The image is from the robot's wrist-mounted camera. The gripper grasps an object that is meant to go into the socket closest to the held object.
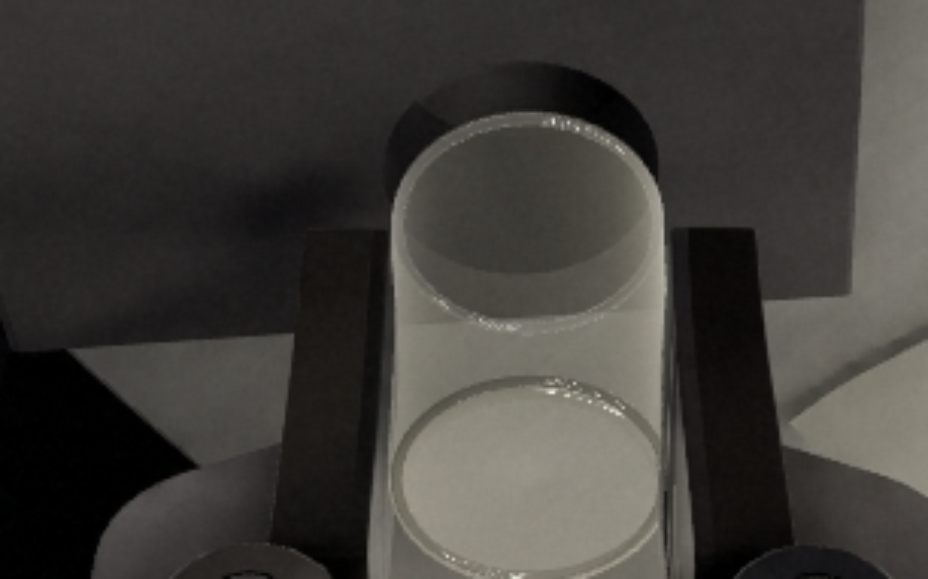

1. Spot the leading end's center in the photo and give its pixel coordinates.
(528, 224)

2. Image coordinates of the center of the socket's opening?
(521, 172)

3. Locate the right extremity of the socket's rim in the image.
(659, 166)

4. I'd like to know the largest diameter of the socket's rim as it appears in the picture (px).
276

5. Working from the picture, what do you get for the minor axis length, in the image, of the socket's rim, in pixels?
212

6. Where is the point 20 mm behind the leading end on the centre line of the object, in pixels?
(530, 370)

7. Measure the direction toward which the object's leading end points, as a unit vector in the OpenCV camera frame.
[-0.03, -0.62, 0.78]

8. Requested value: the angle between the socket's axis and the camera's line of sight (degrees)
40

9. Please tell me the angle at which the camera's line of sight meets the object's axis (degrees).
37

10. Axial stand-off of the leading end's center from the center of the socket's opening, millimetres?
6.7 mm

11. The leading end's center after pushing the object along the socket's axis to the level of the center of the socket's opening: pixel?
(525, 175)

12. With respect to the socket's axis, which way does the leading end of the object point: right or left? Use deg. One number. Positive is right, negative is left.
+1

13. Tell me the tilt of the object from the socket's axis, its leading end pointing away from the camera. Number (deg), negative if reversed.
+5

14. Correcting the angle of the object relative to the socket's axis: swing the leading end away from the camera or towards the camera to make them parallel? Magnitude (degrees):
5° towards
